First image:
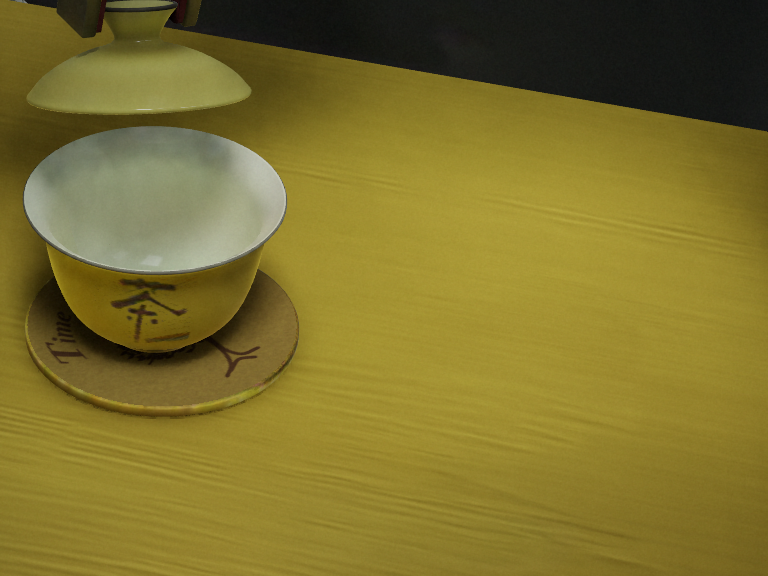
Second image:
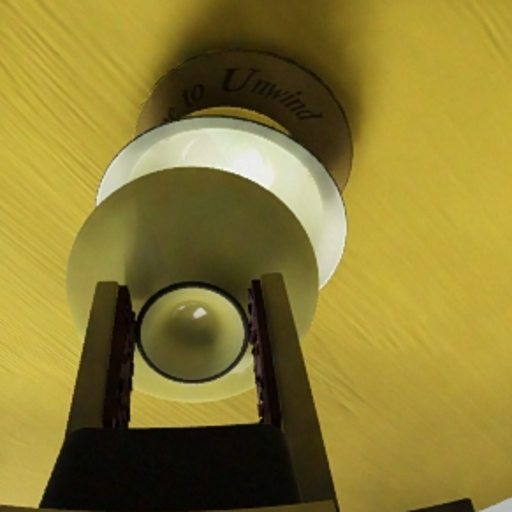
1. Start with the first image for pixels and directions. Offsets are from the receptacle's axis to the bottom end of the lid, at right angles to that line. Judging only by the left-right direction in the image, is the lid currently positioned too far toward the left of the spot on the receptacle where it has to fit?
Yes
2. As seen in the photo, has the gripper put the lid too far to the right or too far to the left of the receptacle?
It has put it too far to the left.
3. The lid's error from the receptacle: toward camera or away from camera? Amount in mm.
Away from camera, 3 mm.
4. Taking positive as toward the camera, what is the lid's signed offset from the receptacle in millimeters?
-3 mm
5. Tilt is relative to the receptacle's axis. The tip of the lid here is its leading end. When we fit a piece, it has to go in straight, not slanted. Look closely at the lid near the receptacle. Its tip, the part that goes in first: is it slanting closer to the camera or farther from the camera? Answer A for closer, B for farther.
A
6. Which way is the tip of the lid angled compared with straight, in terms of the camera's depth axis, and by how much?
Toward the camera, 23°
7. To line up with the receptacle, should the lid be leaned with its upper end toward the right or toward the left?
Its upper end should be leaned toward the right.
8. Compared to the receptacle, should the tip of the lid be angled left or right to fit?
Left.
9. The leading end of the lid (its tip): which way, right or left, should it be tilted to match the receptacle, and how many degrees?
Left, 3°
